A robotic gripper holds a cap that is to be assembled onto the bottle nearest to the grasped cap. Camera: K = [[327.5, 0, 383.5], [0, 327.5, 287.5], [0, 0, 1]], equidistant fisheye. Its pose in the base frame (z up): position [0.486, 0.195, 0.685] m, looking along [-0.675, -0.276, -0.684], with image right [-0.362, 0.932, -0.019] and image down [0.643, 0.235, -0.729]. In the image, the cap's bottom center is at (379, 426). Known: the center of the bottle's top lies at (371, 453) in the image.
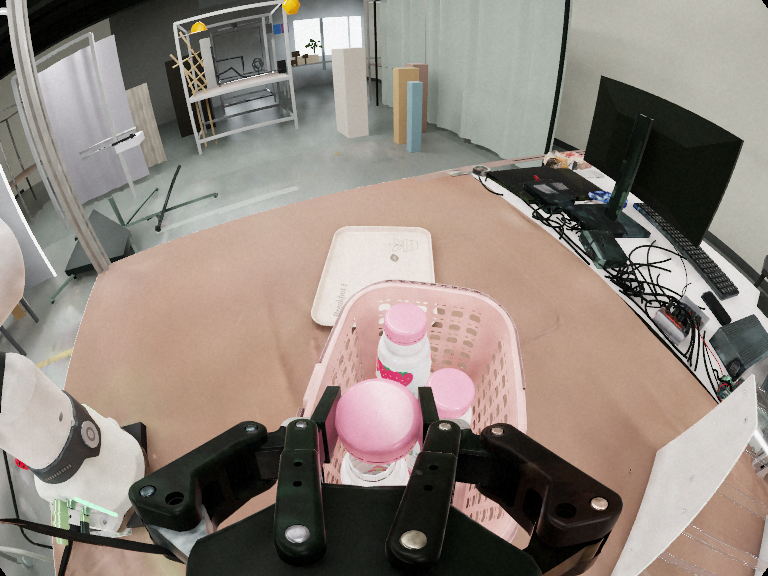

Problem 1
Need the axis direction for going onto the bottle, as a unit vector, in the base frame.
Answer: [0.00, 0.00, -1.00]
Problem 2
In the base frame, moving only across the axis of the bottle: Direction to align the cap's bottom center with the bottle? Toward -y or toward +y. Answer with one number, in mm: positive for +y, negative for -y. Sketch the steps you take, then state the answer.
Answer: Move to the right ≈ -6.4 mm, along [-0.48, 0.88, 0.00]
Move further from the camera ≈ 9.8 mm, along [-0.88, -0.48, 0.00]
y: -6.4 × 0.88 + 9.8 × -0.48 = -10.3 mm
So: -10.3
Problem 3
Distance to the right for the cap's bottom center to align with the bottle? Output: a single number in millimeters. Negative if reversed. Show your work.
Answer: Bottom at (379, 426), bottle at (371, 453)
Gap along the axis ≈ 72.4 mm
Pushed straight on, it lands at (382, 465)
Its miss has a component of 9.4 px to the right
Scale that way ≈ 1.46 px/mm
Offset = 9.4 / 1.46 = 6.4 mm
So: -6.4
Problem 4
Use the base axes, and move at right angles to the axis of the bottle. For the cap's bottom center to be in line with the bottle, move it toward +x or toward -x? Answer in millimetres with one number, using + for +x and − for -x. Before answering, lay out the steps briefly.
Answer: Move to the right ≈ -6.4 mm, along [-0.48, 0.88, 0.00]
Move further from the camera ≈ 9.8 mm, along [-0.88, -0.48, 0.00]
x: -6.4 × -0.48 + 9.8 × -0.88 = -5.6 mm
So: -5.6
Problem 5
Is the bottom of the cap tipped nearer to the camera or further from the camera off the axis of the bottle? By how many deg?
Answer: 1° nearer
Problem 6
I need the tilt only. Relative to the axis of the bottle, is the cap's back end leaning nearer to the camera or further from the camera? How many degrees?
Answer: 1° further
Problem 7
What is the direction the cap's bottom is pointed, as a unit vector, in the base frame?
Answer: [0.00, 0.02, -1.00]
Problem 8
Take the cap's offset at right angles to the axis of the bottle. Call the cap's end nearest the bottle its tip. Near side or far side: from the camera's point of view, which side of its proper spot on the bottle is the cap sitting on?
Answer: Near side
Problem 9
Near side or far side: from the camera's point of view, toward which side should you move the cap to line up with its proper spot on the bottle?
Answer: Far side
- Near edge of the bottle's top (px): (374, 476)
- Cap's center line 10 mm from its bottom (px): (378, 418)
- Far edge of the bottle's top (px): (368, 431)
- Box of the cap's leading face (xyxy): [338, 392, 419, 464]
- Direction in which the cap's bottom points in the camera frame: [0.04, 0.74, 0.68]
